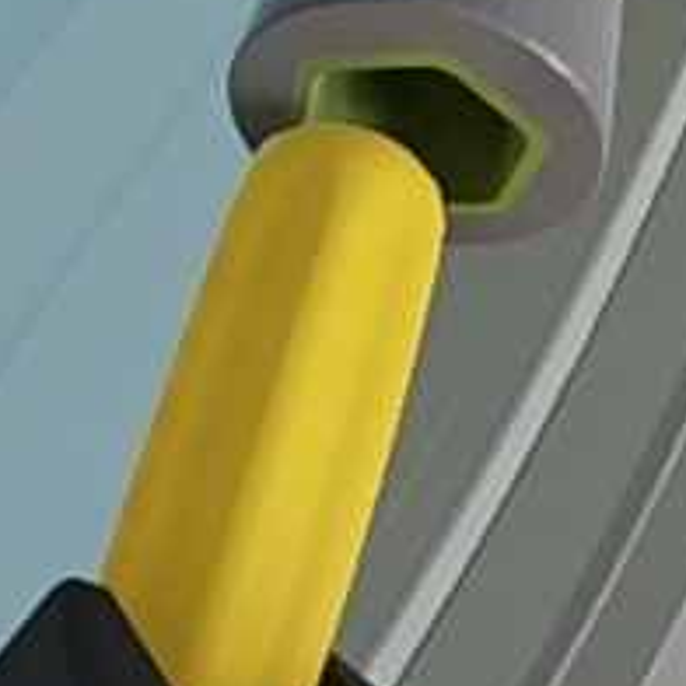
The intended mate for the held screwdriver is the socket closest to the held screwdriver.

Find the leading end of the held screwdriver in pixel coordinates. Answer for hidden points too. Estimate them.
(358, 150)
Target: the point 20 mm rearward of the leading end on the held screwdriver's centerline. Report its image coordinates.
(288, 375)
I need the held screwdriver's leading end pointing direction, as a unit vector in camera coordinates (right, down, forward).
[0.28, -0.84, 0.47]
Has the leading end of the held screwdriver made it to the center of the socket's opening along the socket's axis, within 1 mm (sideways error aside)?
yes
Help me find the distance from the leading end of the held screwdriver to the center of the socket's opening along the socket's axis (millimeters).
0.8
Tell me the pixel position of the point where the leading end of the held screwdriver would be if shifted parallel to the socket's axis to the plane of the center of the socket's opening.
(360, 142)
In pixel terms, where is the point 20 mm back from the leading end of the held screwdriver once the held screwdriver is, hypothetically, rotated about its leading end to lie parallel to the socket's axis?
(291, 365)
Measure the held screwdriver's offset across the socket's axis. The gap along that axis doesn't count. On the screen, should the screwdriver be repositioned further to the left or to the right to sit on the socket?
It should be repositioned further to the right.
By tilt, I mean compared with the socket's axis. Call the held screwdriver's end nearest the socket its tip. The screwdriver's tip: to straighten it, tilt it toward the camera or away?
Away, by 8.2°.
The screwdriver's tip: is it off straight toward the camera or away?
Toward, by 8.2°.
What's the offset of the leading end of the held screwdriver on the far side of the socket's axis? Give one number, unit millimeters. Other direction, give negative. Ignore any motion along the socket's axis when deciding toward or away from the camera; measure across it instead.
2.1
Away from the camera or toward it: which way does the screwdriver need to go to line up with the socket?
toward
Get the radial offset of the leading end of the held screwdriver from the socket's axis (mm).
4.6
